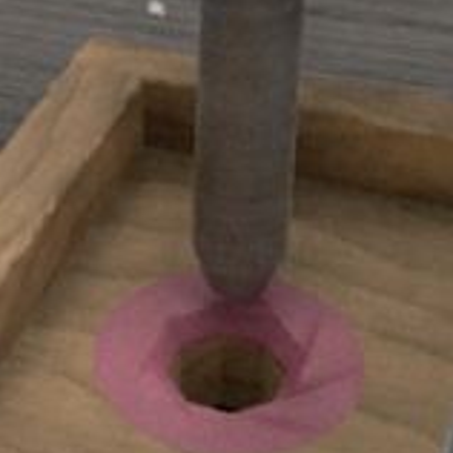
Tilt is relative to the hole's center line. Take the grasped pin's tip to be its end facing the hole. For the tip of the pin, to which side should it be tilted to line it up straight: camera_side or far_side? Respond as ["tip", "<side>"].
["tip", "far_side"]
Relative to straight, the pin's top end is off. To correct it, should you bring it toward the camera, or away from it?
toward
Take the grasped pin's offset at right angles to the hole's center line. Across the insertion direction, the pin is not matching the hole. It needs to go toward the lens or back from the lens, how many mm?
Toward the lens, 6.9 mm.
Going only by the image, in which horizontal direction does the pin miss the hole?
Rightward
